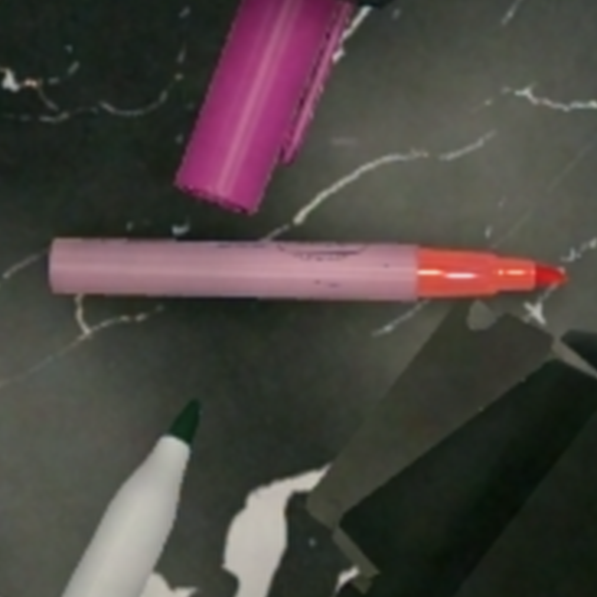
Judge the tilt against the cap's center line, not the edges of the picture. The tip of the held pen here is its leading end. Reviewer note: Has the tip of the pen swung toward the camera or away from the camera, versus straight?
The tip has swung 27° away from the camera.
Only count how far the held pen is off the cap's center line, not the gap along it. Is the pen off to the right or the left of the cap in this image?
The right
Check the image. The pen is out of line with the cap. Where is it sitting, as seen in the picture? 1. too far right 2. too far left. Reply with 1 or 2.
1
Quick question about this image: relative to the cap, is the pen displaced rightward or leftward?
It's displaced rightward.
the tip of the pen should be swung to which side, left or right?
left
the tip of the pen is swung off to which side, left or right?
right
